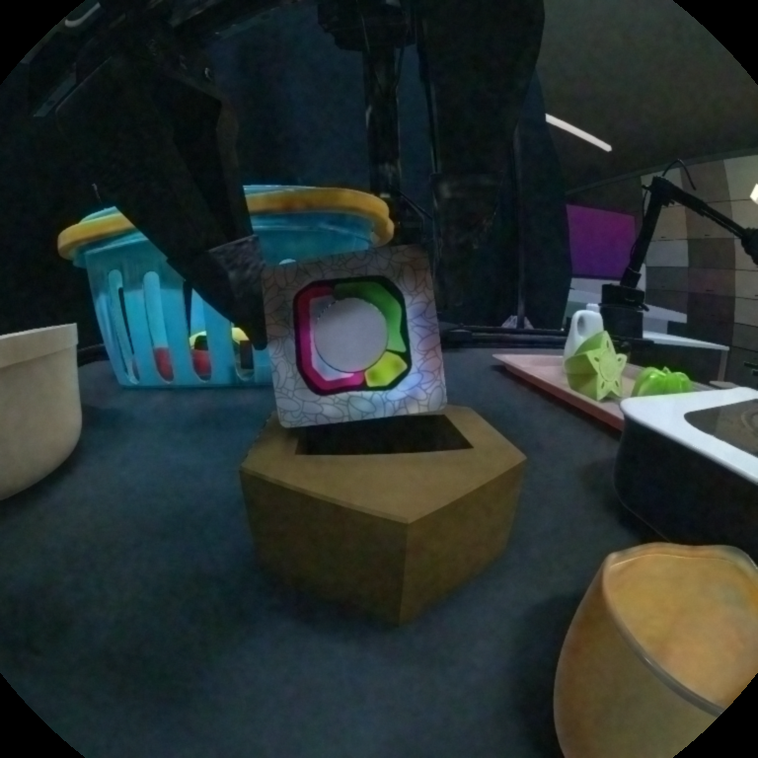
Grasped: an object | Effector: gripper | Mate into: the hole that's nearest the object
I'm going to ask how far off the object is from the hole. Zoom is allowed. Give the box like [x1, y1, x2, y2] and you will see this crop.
[180, 130, 550, 500]
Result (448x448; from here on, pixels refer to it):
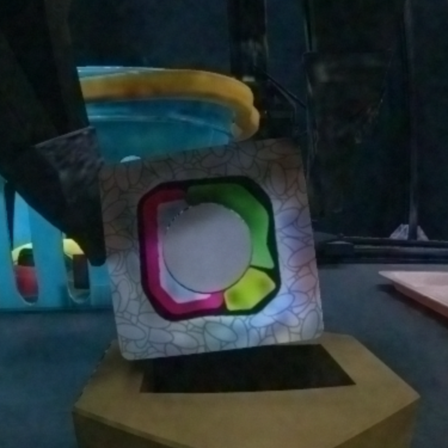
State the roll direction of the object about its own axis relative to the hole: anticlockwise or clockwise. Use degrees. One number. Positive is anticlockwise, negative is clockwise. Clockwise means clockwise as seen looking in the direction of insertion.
-7
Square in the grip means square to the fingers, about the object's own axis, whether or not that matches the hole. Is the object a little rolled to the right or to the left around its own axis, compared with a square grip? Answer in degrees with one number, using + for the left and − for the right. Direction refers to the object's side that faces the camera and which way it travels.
-8
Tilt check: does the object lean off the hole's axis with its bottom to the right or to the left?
Right
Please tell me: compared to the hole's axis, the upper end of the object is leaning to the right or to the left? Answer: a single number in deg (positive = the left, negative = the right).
8
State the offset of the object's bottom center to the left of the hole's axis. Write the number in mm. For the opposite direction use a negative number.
3.9
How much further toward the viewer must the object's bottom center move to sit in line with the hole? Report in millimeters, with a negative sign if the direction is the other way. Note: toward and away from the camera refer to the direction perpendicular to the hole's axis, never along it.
3.4
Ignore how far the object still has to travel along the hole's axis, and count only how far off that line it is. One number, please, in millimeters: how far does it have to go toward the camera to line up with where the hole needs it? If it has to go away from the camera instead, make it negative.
+3.4 mm
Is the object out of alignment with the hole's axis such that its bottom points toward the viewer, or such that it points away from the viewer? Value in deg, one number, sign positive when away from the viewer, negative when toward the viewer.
-9
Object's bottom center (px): (224, 340)
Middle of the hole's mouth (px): (244, 365)
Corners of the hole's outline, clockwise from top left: (152, 347), (320, 343), (357, 385), (138, 393)
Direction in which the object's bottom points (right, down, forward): [0.13, 0.99, 0.08]
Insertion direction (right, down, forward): [-0.02, 0.97, 0.23]
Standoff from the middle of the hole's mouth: 4.1 mm
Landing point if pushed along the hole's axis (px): (224, 359)
